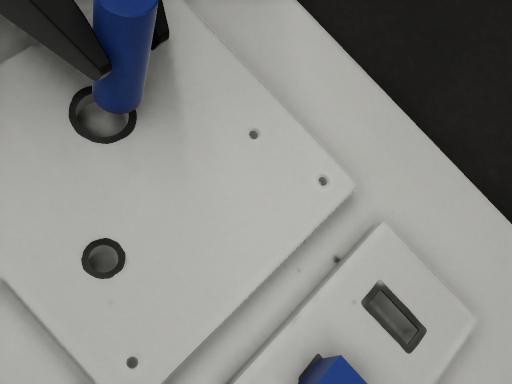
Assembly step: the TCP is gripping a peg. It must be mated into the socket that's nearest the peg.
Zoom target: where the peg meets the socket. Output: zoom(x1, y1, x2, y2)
zoom(20, 0, 220, 200)
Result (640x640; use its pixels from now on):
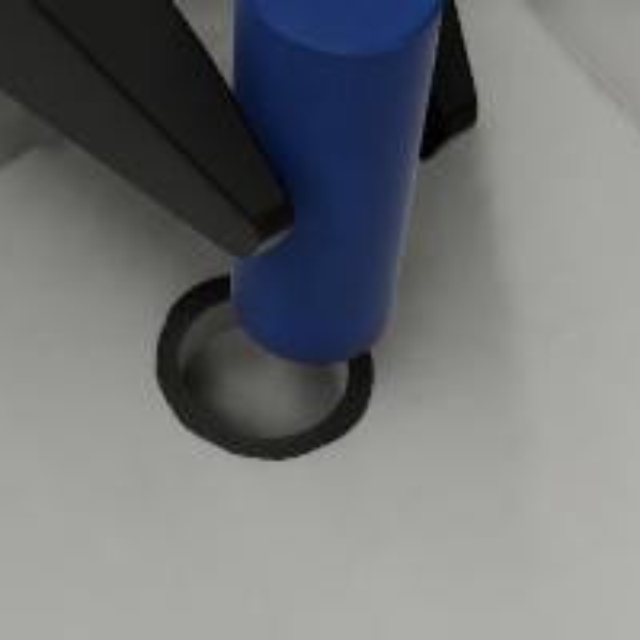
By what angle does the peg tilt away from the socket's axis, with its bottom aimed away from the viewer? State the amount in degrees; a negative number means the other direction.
-2
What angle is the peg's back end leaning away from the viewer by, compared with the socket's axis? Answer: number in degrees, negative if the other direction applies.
+2
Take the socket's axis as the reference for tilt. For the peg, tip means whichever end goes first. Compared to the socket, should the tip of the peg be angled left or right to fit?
Left.
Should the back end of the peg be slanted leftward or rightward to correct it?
It should be slanted rightward.
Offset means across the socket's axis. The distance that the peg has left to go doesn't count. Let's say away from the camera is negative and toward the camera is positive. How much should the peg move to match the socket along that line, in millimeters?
+4.9 mm
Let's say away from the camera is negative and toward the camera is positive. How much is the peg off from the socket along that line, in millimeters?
-4.9 mm
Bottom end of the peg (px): (312, 298)
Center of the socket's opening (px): (264, 363)
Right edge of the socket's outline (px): (348, 378)
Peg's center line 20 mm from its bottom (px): (323, 184)
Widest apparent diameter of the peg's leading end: 163 px
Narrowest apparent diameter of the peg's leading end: 135 px
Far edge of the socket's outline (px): (275, 292)
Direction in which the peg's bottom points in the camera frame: [-0.27, 0.37, 0.89]
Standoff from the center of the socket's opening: 6.7 mm
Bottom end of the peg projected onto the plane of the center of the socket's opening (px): (307, 329)
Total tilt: 3 deg
